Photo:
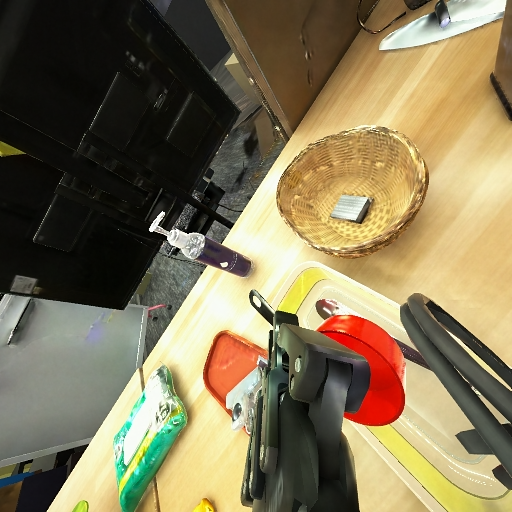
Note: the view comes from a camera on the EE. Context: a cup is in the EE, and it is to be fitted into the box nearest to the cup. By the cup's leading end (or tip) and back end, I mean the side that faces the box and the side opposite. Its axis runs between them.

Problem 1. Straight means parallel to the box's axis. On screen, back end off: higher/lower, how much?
Lower, 30°
